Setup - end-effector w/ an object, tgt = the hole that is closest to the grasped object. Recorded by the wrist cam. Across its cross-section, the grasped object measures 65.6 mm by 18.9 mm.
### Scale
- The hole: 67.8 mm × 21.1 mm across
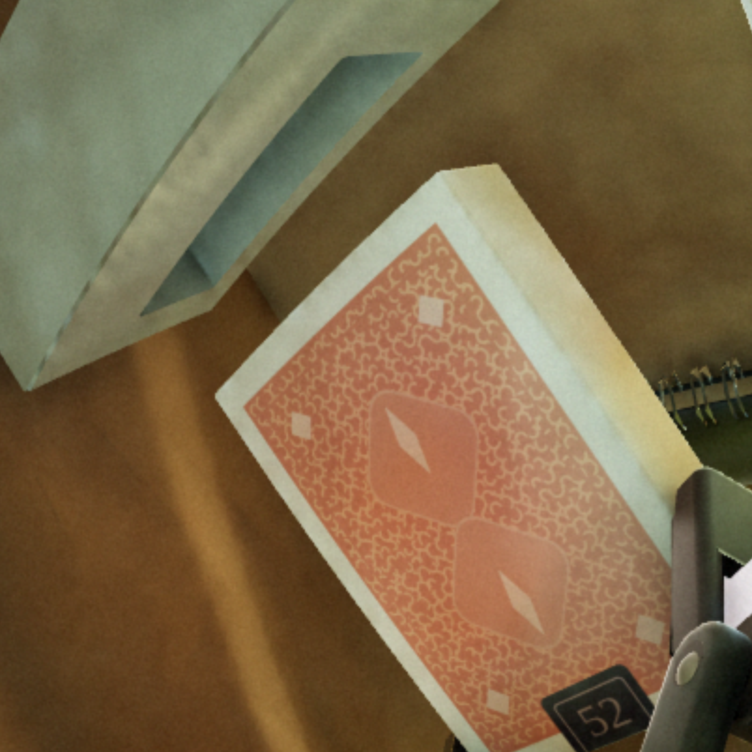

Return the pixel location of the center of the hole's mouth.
[265, 189]
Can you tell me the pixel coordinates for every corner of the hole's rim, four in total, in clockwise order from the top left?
[343, 56], [425, 51], [213, 287], [136, 318]
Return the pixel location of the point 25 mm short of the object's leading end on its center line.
[420, 399]
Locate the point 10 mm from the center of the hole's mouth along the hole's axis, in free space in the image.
[296, 234]
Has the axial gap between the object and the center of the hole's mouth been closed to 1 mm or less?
no
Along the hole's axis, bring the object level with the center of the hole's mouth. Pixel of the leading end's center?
[279, 194]
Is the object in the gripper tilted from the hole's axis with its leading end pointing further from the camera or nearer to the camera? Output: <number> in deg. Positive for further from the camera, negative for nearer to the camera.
1
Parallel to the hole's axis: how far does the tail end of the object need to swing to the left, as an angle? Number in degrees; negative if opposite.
-1
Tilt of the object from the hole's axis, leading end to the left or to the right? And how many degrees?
1° right
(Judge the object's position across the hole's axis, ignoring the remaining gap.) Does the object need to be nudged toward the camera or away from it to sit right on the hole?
Toward it
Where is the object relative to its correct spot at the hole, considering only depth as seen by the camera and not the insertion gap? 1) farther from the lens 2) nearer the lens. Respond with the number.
1
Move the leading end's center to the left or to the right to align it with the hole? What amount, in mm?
1.6 mm left
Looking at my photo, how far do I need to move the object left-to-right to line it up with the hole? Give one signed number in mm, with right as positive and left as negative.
-1.6 mm
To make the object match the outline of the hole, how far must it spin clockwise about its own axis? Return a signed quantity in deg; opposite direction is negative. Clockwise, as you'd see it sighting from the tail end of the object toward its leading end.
-3
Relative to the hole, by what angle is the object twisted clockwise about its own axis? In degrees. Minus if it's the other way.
3
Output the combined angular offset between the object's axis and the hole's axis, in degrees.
2
